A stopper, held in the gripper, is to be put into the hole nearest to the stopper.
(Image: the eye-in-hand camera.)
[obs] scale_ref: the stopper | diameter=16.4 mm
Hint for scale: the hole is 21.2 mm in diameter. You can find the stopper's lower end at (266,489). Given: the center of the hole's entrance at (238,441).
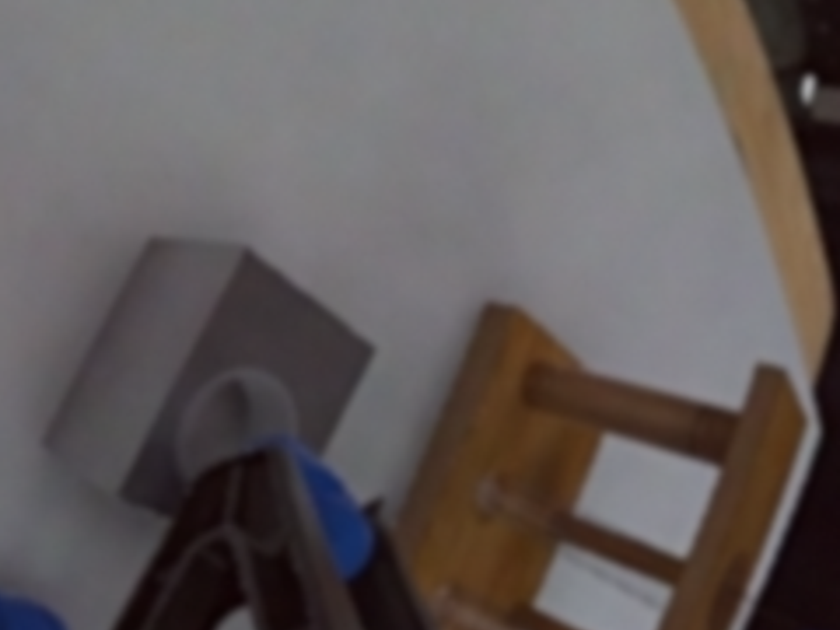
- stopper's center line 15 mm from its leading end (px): (325,537)
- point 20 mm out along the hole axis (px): (319,477)
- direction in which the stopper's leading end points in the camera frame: [-0.54, -0.40, 0.74]
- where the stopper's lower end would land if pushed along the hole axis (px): (212,462)
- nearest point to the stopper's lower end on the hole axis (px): (294,466)
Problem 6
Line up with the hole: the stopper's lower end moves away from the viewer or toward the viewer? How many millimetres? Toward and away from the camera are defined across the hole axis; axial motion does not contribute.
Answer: 3 mm away
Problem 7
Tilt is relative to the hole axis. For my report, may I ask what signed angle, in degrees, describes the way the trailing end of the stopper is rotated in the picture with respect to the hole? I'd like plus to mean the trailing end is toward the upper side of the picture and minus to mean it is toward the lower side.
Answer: -8°
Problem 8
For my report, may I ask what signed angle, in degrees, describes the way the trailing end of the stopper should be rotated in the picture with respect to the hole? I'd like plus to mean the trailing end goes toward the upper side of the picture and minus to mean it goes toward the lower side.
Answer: +8°
